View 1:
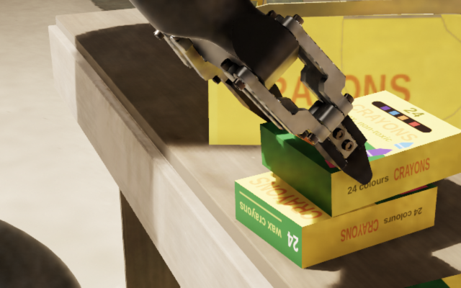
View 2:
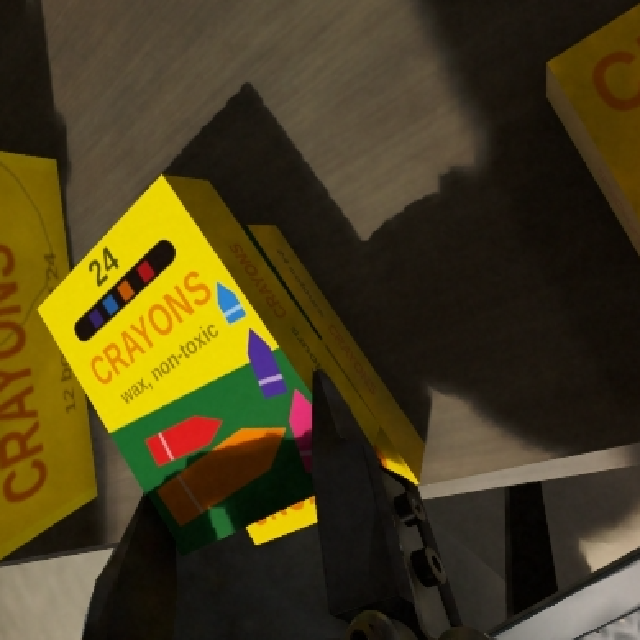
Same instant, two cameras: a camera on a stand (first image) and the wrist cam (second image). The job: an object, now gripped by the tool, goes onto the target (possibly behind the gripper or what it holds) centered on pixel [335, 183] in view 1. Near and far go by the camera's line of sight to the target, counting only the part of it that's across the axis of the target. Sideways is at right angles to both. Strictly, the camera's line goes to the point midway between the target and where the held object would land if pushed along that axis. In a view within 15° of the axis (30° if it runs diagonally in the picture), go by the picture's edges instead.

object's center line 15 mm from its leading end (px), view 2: [192, 361]
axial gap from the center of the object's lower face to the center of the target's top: 5 mm
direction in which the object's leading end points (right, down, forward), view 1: [0.00, 0.89, 0.46]
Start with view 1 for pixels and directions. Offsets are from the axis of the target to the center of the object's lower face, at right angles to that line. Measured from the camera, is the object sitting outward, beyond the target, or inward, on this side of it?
Outward
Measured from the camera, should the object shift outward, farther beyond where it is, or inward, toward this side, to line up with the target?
Inward
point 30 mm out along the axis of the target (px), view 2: [202, 424]
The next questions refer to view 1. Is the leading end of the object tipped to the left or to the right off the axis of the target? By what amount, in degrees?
1° left
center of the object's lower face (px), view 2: [214, 351]
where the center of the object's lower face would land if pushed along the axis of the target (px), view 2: [222, 348]
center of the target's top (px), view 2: [251, 393]
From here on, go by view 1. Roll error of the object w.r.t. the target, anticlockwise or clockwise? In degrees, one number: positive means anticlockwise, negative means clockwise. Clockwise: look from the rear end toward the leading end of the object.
1
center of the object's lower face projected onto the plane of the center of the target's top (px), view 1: [360, 176]
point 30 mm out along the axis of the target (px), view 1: [337, 135]
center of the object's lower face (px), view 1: [360, 168]
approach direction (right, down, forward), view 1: [0.01, 0.93, 0.38]
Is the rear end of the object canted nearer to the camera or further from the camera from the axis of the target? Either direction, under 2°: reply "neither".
nearer
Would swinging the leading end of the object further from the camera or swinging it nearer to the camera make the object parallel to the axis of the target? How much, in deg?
5° nearer
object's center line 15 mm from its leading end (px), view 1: [362, 145]
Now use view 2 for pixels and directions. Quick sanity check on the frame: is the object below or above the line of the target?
Above
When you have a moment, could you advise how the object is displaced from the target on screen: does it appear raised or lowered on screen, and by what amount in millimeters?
Raised, 19 mm
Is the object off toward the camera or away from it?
away
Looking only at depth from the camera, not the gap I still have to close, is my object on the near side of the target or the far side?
It's on the far side.
